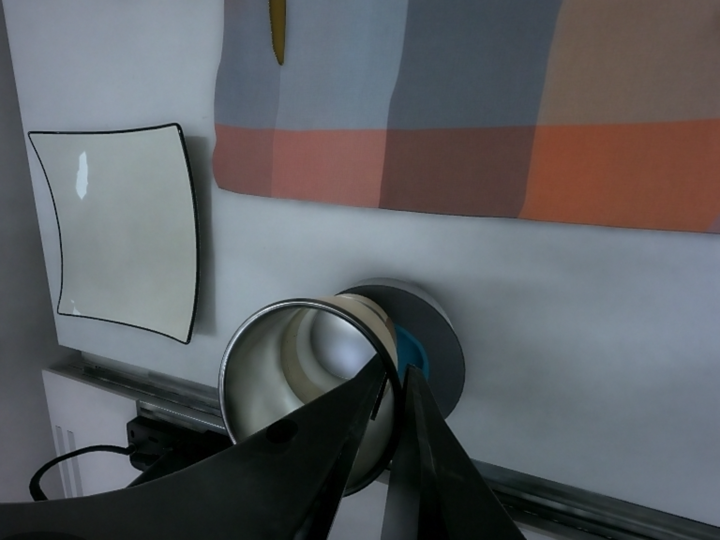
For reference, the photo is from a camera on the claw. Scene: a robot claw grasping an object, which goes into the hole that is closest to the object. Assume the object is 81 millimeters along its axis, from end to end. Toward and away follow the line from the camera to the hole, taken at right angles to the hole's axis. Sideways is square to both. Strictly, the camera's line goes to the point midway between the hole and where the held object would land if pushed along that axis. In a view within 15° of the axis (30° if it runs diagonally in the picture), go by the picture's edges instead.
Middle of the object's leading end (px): (350, 337)
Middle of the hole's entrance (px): (376, 364)
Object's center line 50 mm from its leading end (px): (328, 365)
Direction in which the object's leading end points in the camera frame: [0.20, 0.01, 0.98]
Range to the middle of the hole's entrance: 18.3 cm
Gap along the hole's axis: 5.3 mm
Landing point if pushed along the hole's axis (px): (352, 334)
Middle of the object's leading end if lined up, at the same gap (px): (375, 368)
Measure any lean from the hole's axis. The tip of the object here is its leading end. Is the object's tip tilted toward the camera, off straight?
No.
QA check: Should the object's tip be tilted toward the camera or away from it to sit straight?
The tip should be tilted 8° toward the camera.
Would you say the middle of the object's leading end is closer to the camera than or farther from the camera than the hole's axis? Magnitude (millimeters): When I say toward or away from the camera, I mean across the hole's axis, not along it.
Closer, 14.3 mm
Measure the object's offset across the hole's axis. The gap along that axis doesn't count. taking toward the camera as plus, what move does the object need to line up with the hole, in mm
-14.3 mm
